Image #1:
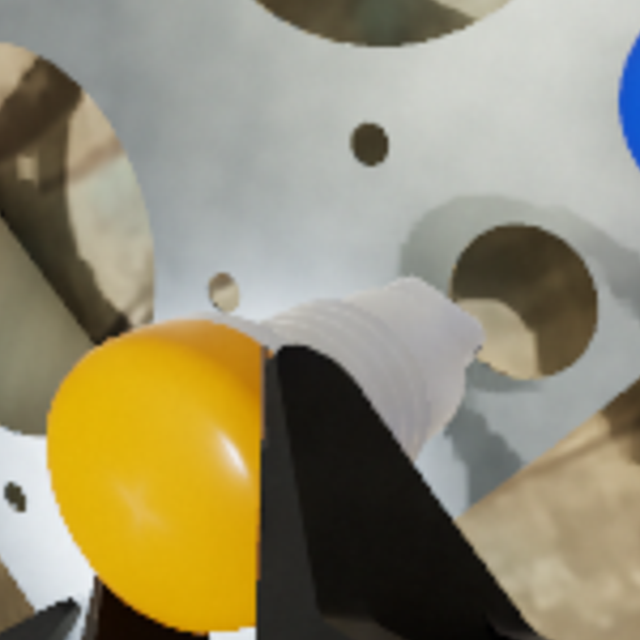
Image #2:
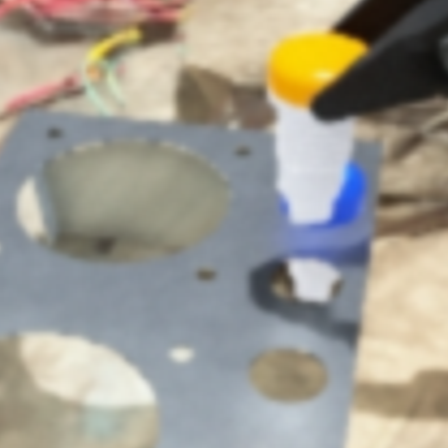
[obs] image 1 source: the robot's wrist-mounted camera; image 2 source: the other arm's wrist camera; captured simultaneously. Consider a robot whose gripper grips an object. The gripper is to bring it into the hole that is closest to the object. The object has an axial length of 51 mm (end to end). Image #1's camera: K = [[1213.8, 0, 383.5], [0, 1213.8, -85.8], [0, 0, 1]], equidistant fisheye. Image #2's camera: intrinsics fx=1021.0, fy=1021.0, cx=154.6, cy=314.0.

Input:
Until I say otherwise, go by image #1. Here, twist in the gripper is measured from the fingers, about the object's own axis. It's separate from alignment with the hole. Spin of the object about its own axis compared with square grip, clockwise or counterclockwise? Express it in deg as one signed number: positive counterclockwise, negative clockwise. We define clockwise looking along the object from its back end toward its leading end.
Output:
11

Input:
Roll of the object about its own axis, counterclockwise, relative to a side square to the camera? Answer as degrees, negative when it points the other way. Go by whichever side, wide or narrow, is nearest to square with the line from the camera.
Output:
24

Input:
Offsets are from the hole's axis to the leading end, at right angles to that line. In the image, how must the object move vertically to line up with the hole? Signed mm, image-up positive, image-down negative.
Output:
-1.2 mm

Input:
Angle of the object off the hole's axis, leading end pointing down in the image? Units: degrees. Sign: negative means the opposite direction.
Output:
-1

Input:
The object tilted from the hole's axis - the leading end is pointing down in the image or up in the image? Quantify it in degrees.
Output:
up, 1°

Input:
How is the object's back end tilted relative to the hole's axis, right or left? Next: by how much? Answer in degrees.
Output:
0°
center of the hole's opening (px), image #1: x=521, y=302
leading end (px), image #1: x=427, y=343
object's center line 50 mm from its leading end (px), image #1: x=145, y=503
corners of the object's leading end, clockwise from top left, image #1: x=416, y=268, x=496, y=327, x=438, y=416, x=363, y=357
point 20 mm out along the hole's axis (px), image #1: x=454, y=342
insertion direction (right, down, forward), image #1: [0.49, 0.04, 0.87]
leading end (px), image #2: x=307, y=210
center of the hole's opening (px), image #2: x=306, y=280
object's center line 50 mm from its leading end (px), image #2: x=323, y=50
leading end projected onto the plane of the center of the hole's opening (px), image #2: x=301, y=279
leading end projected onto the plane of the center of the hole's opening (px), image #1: x=515, y=293
